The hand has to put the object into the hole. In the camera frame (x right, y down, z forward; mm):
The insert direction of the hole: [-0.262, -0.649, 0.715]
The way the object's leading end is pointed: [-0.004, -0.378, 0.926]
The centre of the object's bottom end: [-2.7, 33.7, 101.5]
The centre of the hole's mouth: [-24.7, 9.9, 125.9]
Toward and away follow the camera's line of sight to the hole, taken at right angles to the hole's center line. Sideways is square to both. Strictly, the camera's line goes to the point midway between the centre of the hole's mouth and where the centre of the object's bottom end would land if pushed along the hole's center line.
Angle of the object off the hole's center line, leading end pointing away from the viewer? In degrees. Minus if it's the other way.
21
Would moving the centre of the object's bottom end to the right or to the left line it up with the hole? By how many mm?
12.2 mm left
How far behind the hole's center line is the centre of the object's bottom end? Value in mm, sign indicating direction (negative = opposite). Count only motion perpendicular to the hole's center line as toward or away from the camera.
1.8
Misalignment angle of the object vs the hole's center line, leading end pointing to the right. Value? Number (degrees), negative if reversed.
13
